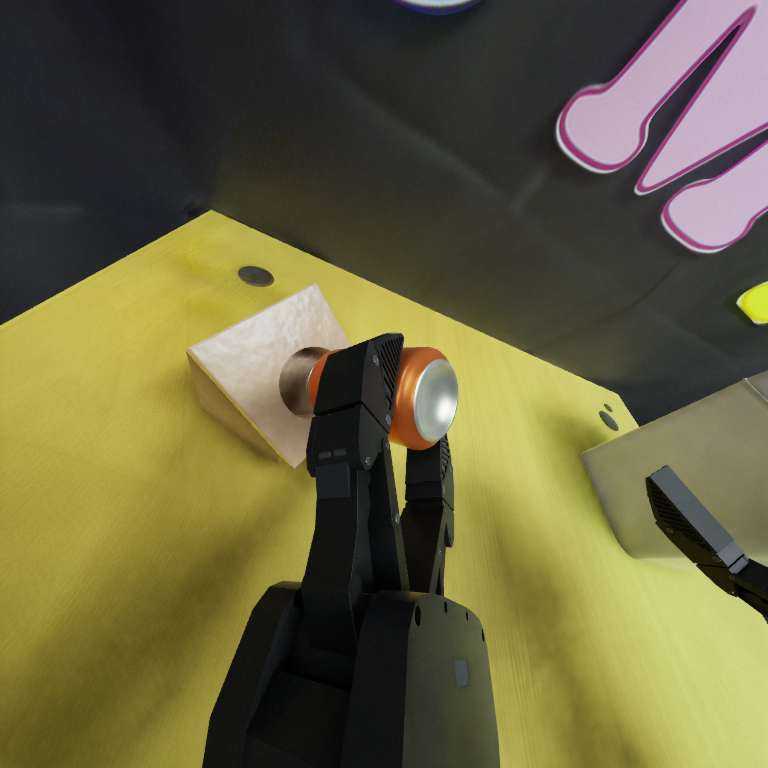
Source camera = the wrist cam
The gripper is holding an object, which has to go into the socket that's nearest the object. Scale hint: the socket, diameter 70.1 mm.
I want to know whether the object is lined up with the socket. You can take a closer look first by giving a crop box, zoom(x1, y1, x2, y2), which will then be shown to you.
zoom(200, 230, 470, 500)
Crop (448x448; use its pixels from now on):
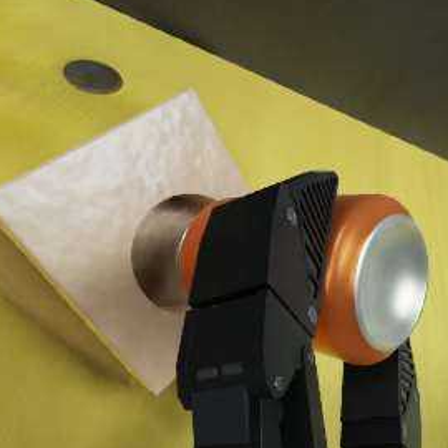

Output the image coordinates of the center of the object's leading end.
(218, 257)

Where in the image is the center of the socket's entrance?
(194, 254)

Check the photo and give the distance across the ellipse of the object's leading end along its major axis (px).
97 px

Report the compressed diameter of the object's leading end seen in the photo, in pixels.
81 px

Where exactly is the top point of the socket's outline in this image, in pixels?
(202, 194)

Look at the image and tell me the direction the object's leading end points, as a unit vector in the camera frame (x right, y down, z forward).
[-0.72, -0.08, 0.68]

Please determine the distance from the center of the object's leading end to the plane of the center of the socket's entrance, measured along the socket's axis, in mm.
14.5 mm

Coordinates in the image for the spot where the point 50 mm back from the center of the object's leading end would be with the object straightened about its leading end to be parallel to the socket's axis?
(270, 263)

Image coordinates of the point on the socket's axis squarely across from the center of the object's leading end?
(205, 256)

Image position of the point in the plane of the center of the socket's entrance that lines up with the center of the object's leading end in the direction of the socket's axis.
(206, 255)

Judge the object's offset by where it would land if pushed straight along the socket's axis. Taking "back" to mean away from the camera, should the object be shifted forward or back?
forward

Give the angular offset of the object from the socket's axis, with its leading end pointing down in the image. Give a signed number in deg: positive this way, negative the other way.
-1

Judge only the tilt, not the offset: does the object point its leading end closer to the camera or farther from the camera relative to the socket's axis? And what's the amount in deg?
Closer, 7°
